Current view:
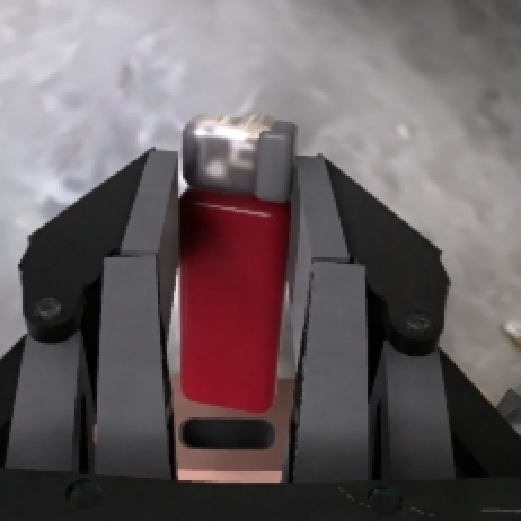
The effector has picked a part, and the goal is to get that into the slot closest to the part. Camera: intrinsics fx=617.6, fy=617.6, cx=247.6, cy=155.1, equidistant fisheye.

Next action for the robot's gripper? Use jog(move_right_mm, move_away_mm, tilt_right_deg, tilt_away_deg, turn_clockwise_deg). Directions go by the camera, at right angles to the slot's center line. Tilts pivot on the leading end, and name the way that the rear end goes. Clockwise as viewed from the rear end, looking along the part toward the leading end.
jog(-0.1, 6.4, -1, -1, -14)
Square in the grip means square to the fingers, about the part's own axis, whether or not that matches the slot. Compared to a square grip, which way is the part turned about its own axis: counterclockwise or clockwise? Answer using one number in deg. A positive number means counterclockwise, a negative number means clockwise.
-13.1
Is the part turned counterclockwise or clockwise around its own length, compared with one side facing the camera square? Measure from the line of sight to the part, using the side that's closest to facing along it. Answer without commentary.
clockwise
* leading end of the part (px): (227, 400)
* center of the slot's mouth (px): (226, 433)
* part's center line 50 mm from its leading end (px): (235, 239)
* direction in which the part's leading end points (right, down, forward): [-0.05, 0.93, 0.37]
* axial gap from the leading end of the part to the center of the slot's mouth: 20.7 mm
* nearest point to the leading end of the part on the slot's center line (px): (228, 384)
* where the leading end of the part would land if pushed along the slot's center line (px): (226, 449)
